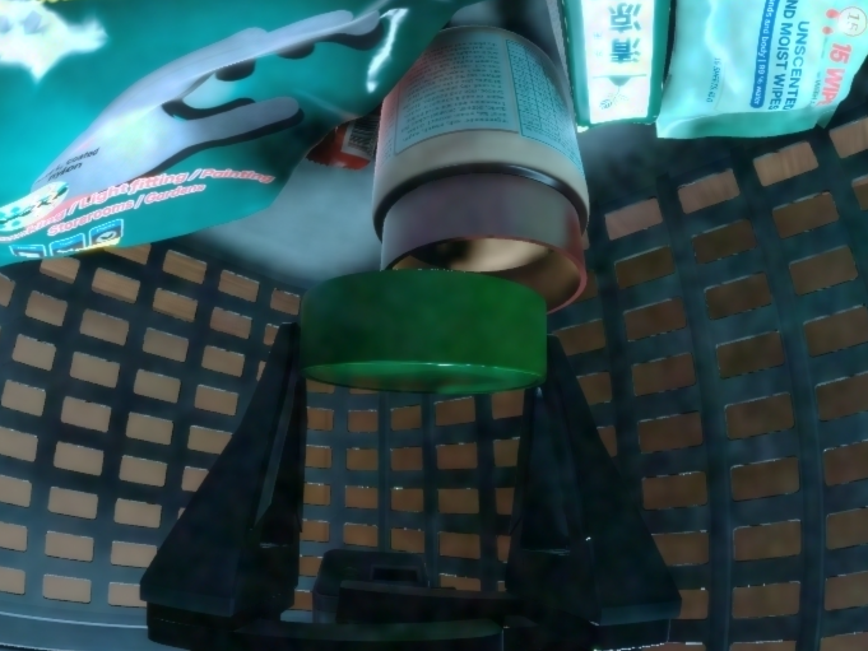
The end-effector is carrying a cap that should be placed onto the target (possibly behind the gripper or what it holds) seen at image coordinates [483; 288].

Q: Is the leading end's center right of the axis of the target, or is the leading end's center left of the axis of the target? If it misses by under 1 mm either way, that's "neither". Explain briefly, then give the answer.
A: Leading end at (424, 309), target at (483, 288)
Gap along the axis ≈ 6.7 mm
Pushed straight on, it lands at (424, 287)
Its miss has a component of 58.8 px left
Scale that way ≈ 3.52 px/mm
Offset = 58.8 / 3.52 = 16.7 mm
Answer: left
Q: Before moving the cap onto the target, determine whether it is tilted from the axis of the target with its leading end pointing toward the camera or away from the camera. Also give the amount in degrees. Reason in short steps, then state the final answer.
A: If it were straight, the cap would be seen about 68° from end-on
It's seen about 75° from end-on
Its rear end leans 75 - 68 = 7° away from the camera, so its leading end points toward the camera
Answer: 7 degrees toward
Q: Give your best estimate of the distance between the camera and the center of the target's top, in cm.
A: 14.0 cm
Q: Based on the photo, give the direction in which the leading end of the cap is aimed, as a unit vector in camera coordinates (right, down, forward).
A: [0.04, -0.96, 0.27]
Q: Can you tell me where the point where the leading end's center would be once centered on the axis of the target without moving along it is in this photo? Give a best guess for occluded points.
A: (484, 310)
